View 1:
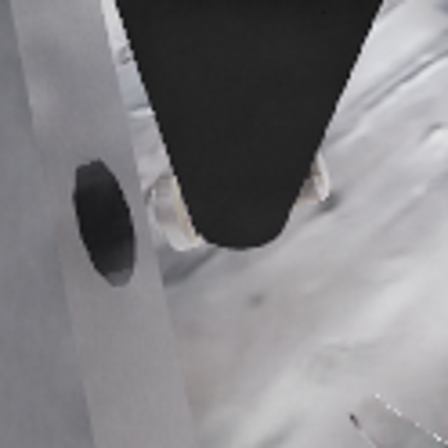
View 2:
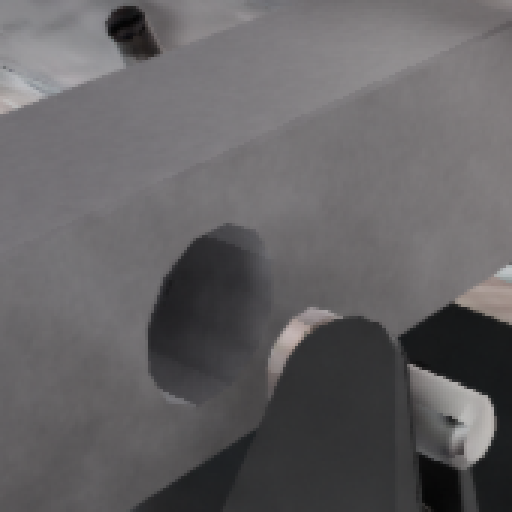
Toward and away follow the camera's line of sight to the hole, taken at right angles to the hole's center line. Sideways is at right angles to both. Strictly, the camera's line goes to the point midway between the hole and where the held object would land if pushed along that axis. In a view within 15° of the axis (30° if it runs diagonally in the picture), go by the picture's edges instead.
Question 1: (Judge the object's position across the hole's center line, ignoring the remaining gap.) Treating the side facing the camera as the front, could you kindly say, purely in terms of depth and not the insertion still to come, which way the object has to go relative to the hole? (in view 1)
Toward the back
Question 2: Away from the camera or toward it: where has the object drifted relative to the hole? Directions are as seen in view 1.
Toward it
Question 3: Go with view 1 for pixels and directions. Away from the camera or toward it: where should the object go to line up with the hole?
Away from it
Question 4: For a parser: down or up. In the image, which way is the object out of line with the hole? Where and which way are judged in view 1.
down
